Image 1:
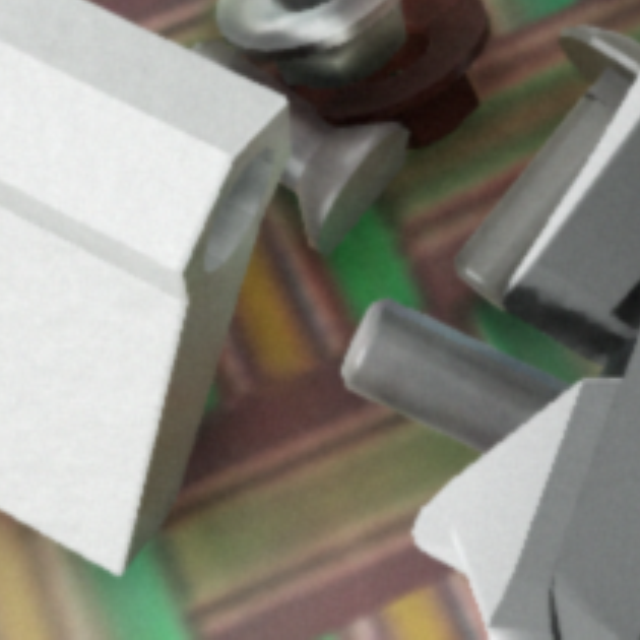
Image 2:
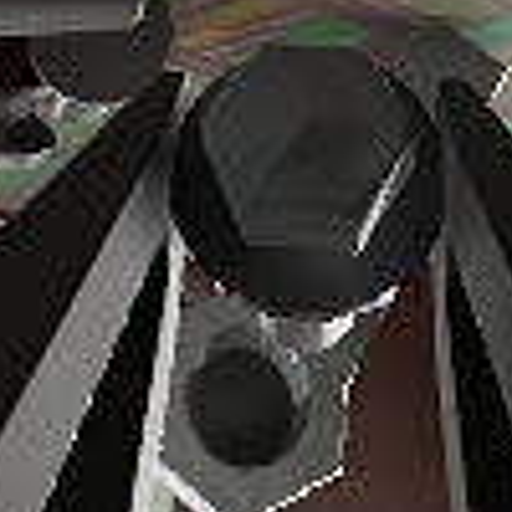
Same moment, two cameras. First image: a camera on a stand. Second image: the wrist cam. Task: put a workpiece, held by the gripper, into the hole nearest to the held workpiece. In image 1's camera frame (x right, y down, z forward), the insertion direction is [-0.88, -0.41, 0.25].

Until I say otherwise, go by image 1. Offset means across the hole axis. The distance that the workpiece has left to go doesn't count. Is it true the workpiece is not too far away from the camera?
No
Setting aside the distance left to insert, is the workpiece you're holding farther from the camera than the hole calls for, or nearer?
Farther
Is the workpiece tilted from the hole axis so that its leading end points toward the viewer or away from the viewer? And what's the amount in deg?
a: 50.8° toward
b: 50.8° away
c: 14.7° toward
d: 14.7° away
c
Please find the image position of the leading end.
(357, 337)
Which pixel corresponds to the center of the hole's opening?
(239, 210)
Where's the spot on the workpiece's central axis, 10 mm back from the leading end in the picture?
(444, 379)
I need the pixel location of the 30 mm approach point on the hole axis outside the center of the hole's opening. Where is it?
(499, 341)
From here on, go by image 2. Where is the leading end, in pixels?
(305, 304)
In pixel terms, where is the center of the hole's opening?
(249, 393)
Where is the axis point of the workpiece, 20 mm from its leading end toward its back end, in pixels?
(307, 211)
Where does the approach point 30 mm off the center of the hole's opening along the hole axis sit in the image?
(270, 358)
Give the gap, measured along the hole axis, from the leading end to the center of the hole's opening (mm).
16.1 mm
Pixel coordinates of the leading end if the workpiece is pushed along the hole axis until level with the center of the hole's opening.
(290, 327)
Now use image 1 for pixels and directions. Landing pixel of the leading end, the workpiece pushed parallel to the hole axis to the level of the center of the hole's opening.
(223, 268)
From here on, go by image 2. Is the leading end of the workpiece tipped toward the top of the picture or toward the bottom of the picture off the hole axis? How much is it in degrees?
down, 13.8°
